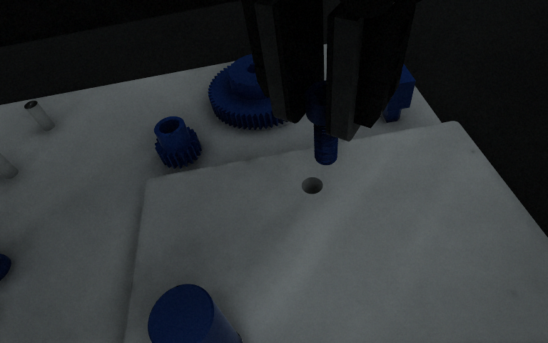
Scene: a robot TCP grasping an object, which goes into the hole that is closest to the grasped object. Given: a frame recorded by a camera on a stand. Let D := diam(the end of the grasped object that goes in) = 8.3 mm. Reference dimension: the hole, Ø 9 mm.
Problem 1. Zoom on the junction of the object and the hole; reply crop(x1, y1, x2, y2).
crop(240, 70, 430, 260)
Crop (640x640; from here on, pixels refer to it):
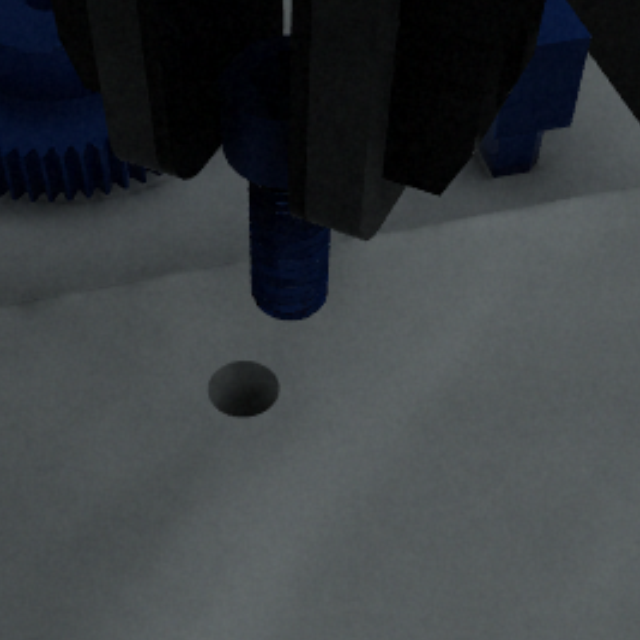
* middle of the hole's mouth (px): (243,387)
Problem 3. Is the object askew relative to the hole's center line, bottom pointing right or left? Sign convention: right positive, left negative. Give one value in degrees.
0.3
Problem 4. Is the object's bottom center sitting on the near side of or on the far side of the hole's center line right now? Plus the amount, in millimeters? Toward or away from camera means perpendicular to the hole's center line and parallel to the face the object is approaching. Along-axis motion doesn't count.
5.9 mm to the near side
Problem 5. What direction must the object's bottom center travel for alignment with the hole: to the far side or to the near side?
far side
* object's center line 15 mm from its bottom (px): (287,189)
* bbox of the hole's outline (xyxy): [208, 360, 278, 416]
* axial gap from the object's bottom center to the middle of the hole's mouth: 24.0 mm
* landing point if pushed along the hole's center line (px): (290,423)
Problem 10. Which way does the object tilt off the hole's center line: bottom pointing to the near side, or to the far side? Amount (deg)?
0.2° to the far side
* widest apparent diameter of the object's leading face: 77 px
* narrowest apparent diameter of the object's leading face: 56 px
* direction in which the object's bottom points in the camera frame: [0.12, 0.64, 0.75]
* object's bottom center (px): (289,292)
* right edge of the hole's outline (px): (278,386)
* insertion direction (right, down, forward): [0.12, 0.65, 0.75]
